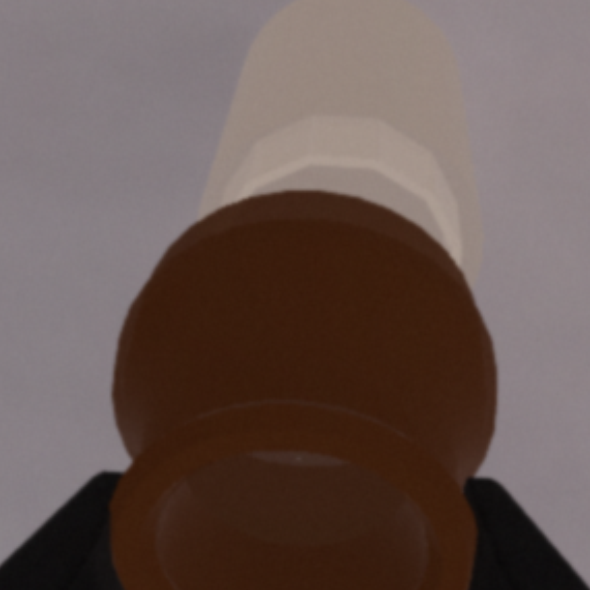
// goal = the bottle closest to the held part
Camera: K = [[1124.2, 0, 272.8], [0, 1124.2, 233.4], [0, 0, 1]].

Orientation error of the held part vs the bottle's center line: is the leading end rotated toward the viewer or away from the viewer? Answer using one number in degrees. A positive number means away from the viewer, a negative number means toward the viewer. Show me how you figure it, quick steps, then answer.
If it were straight, the held part would be seen about 35° from end-on
It's seen about 36° from end-on
Its back end leans 36 - 35 = 1° away from the viewer, so its leading end points toward the viewer
Final answer: -1
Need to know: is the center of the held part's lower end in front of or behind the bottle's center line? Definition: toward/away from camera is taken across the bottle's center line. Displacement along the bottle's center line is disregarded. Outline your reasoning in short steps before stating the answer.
Leading end at (308, 338), bottle at (335, 267)
Gap along the axis ≈ 27.6 mm
Pushed straight on, it lands at (320, 222)
Its miss has a component of 43.4 px toward the viewer
Scale that way ≈ 6.34 px/mm
Offset = 43.4 / 6.34 = 6.8 mm
Final answer: in front
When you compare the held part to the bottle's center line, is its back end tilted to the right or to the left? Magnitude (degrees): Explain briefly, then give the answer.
Leading end at (308, 338)
30 mm back along its center line: (292, 533)
If it were straight, that would be at (287, 527)
The difference has a component of 5.0 px to the right
At about 11.01 px/mm, that's 5.0 / 11.01 = 0.5 mm
Its back end leans asin(0.5 / 30) = 1° that way, so its leading end points to the left
Final answer: right, 1°
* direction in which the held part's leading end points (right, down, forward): [0.08, -0.51, 0.86]
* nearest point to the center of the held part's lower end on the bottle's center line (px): (326, 389)
